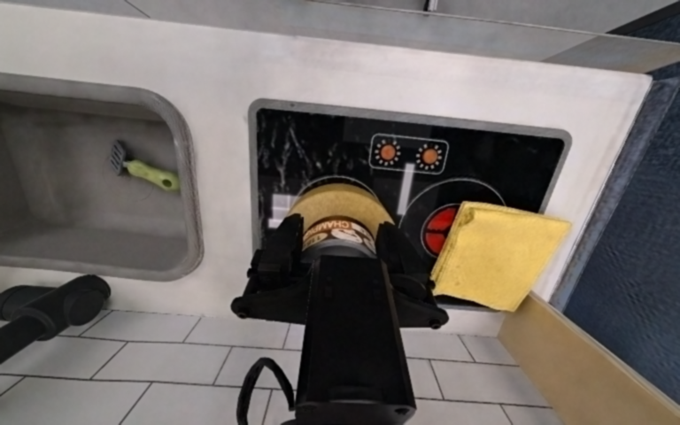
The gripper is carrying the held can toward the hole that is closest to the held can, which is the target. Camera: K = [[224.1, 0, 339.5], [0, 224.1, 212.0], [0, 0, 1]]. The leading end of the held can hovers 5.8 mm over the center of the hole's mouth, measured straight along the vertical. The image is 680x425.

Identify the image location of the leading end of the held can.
(337, 253)
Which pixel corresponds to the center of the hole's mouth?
(338, 251)
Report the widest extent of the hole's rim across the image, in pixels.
76
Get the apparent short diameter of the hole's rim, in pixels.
68
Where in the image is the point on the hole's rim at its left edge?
(299, 251)
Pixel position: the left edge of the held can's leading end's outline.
(298, 253)
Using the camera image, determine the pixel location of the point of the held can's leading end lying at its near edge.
(337, 219)
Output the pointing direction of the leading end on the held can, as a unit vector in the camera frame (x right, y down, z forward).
[-0.02, -0.44, 0.90]
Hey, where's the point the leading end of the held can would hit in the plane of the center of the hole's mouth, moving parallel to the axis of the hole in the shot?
(337, 250)
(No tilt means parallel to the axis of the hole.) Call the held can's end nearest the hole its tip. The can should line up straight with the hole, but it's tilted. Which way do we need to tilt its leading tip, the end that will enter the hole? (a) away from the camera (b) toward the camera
a
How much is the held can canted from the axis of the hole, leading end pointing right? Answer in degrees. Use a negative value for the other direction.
-1
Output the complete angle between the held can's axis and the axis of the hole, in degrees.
8
